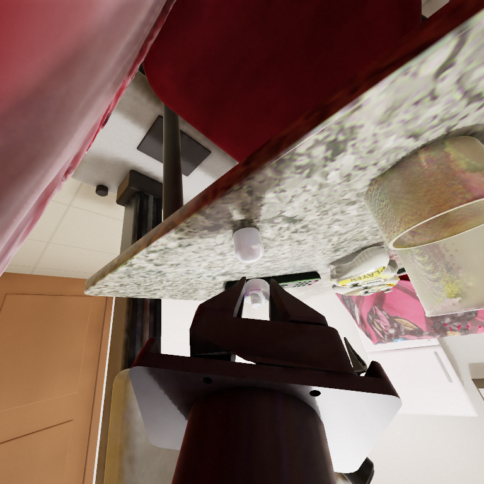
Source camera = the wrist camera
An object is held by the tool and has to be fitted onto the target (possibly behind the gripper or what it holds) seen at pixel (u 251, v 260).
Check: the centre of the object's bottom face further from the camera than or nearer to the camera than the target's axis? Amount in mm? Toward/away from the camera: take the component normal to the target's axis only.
Hard to tell from this view: somewhere between 13 mm nearer and 1 mm nearer. A closer look or another angle would help.

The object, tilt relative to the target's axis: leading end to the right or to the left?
right

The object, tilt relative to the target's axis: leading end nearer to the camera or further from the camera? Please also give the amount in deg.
29° further

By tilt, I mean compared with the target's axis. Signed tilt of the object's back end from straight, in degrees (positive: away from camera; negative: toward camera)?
-29°
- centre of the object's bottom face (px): (257, 286)
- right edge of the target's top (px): (259, 258)
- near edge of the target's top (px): (250, 257)
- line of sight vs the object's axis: 49°
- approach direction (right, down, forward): [-0.17, -0.88, 0.44]
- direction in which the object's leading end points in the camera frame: [0.08, -0.60, 0.80]
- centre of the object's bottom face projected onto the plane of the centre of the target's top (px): (251, 258)
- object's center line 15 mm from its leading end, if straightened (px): (260, 303)
